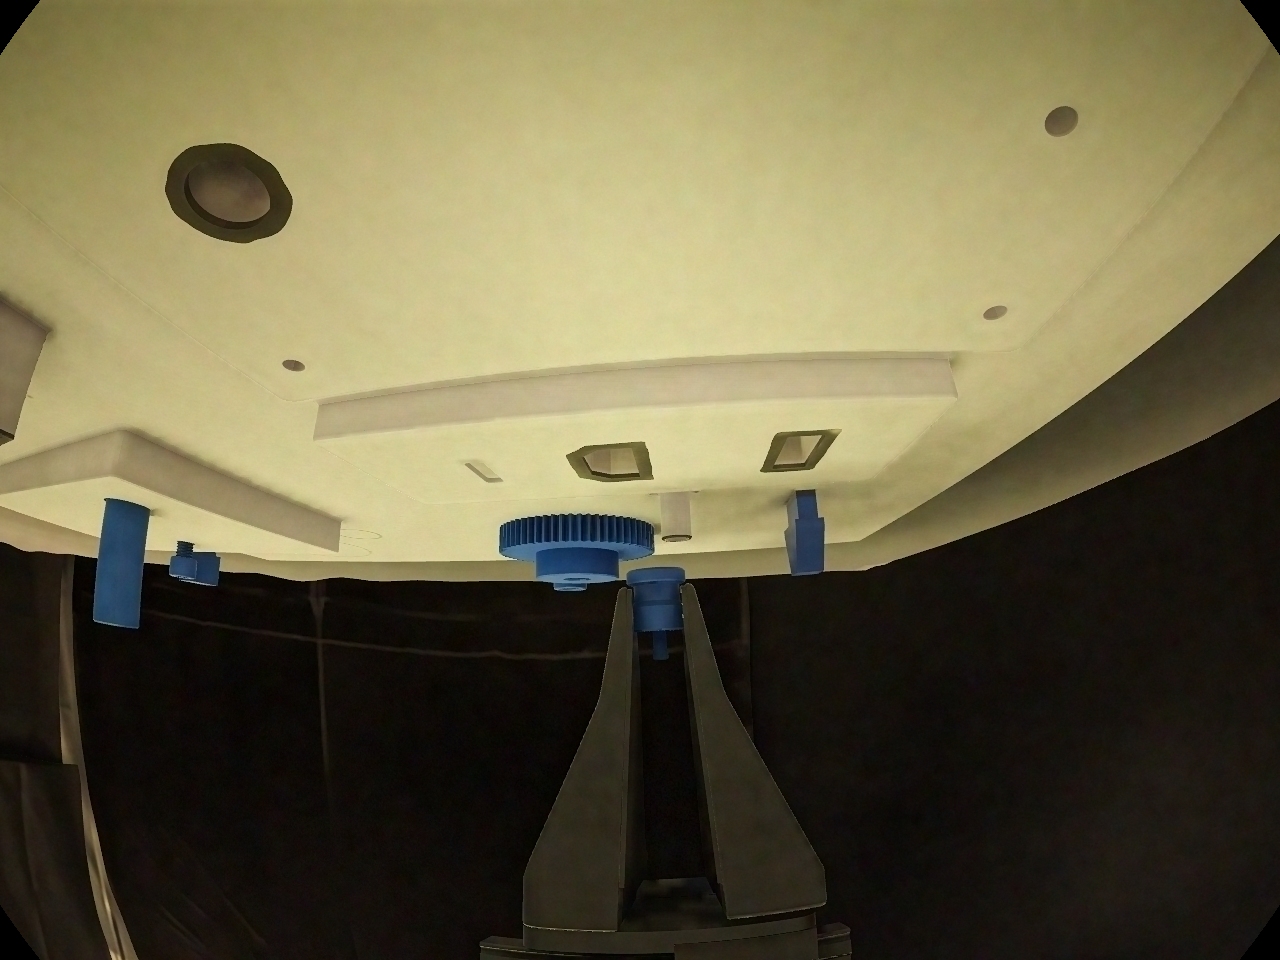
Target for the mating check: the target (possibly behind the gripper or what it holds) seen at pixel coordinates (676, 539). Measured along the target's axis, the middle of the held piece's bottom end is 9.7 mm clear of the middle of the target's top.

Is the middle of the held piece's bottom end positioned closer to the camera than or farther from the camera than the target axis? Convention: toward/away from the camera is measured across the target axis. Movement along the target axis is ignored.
closer
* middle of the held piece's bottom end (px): (655, 570)
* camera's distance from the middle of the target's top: 14.7 cm
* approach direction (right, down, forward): [-0.03, -0.96, 0.28]
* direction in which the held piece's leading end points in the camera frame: [-0.05, -0.95, 0.30]
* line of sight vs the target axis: 80°
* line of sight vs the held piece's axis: 83°
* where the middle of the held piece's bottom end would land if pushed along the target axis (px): (653, 532)
